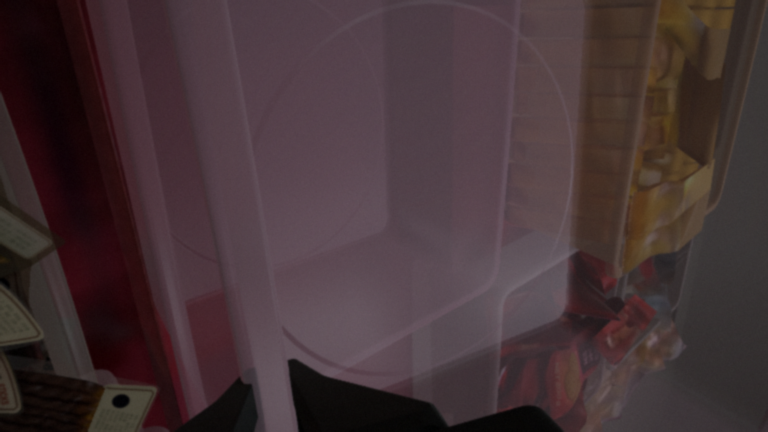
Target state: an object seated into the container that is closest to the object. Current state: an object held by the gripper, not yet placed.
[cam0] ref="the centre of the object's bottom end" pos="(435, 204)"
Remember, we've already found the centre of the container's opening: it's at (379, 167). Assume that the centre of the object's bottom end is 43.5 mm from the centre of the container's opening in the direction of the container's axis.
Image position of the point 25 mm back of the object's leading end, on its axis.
(457, 214)
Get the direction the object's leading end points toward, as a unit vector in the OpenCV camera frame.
[-0.45, -0.26, 0.85]
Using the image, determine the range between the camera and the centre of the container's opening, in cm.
32.8 cm
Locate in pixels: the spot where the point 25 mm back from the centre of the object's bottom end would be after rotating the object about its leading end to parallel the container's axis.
(464, 214)
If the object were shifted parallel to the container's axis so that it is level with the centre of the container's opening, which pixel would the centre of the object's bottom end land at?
(390, 190)
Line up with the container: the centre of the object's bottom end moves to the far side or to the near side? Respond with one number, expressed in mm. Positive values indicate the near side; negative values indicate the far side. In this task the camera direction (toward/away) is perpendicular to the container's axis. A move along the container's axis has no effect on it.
16
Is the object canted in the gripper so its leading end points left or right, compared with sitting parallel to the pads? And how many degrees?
left, 10 deg
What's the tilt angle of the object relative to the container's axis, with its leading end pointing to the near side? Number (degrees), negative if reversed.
-14
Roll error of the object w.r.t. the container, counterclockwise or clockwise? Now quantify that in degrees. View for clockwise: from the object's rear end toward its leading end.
counterclockwise, 1 deg
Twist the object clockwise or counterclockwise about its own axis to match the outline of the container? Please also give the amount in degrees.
clockwise, 1 deg
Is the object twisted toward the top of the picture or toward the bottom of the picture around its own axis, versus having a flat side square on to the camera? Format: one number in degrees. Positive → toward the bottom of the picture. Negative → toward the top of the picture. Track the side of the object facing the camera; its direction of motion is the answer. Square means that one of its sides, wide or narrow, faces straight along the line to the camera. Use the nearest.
31
